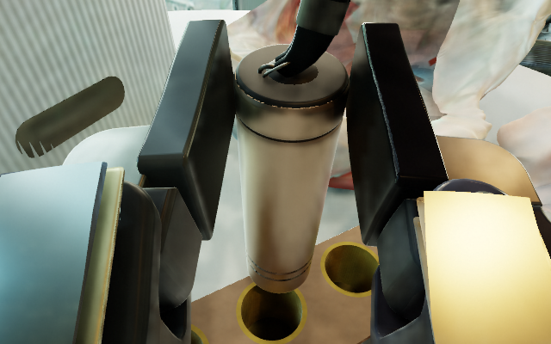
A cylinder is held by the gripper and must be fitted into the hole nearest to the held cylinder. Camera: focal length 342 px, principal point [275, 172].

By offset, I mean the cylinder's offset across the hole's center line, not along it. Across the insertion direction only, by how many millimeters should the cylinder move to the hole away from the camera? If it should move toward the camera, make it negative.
-8.4 mm
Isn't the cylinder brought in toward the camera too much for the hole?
No
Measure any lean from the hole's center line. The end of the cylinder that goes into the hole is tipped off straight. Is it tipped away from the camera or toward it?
away
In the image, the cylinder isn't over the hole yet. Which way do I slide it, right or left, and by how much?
Left, 1.6 mm
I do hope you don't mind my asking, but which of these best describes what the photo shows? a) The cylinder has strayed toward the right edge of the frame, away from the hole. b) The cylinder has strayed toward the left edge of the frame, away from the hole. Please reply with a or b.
a
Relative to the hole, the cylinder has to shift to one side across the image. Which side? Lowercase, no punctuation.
left
